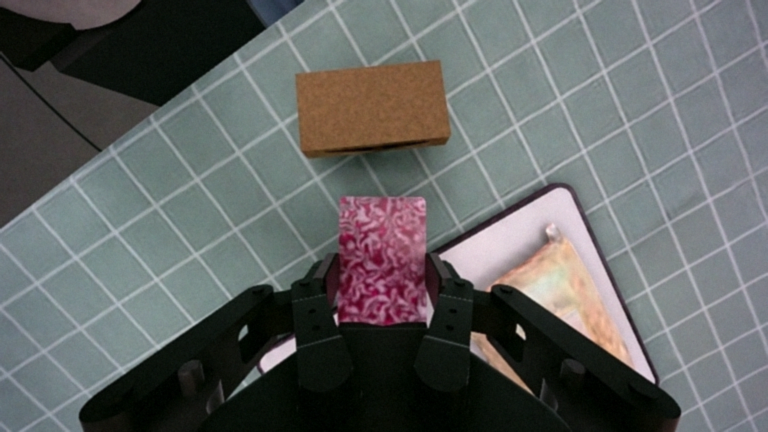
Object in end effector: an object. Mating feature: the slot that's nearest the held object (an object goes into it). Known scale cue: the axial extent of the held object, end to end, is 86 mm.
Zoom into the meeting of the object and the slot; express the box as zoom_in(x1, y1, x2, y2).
zoom_in(210, 100, 520, 410)
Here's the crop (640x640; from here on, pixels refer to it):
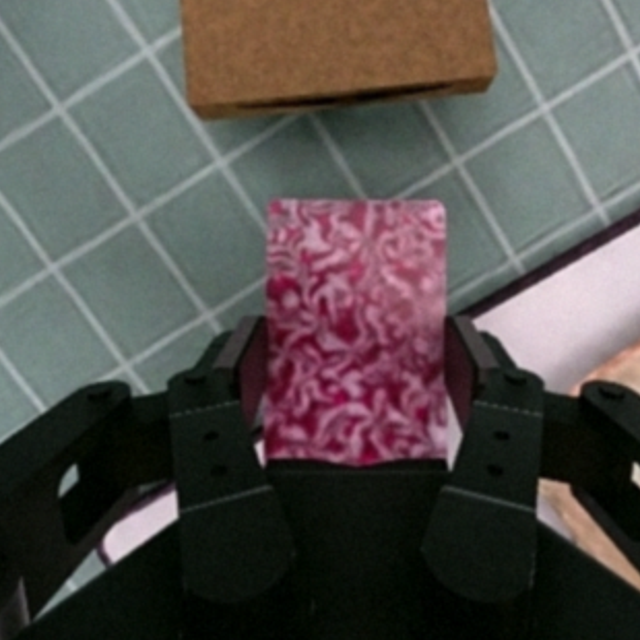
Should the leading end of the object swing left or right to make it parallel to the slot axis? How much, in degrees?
left, 6 deg
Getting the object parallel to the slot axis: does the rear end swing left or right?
right
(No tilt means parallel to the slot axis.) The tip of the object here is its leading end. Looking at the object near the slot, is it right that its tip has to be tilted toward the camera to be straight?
No
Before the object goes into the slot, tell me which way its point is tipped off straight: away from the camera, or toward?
Toward
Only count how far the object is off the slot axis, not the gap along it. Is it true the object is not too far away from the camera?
No
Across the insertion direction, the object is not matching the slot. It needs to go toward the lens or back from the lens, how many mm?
Toward the lens, 21.4 mm.
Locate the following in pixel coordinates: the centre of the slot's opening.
[345, 99]
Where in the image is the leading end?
[356, 199]
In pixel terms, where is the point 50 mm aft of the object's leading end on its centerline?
[355, 358]
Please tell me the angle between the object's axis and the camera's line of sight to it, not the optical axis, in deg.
81 deg
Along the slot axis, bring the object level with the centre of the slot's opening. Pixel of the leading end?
[348, 125]
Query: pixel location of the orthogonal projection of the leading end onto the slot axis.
[355, 184]
